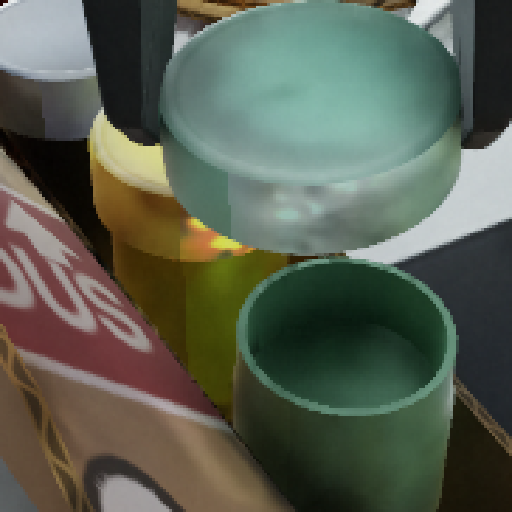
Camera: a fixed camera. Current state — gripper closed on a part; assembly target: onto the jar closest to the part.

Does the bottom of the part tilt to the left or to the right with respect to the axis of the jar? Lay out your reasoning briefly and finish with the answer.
Bottom at (312, 150)
10 mm back along its center line: (309, 72)
If it were straight, that would be at (315, 69)
The difference has a component of 5.6 px to the left
At about 10.15 px/mm, that's 5.6 / 10.15 = 0.6 mm
Its tail end leans asin(0.6 / 10) = 3° that way, so its bottom points to the right
Final answer: right
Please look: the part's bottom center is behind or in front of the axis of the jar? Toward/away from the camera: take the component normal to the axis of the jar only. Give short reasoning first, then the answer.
Bottom at (312, 150), jar at (346, 330)
Gap along the axis ≈ 25.9 mm
Pushed straight on, it lands at (304, 333)
Its miss has a component of 5.8 px toward the viewer
Scale that way ≈ 6.28 px/mm
Offset = 5.8 / 6.28 = 0.9 mm
Final answer: in front
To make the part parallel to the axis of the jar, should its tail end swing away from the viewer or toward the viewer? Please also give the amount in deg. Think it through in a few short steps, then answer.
If it were straight, the part would be seen about 54° from end-on
It's seen about 50° from end-on
Its tail end leans 54 - 50 = 4° toward the viewer, so its bottom points away from the viewer
Final answer: 4° away
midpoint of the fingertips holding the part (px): (308, 143)
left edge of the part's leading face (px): (165, 148)
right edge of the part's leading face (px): (462, 153)
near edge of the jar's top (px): (343, 416)
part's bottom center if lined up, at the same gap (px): (358, 148)
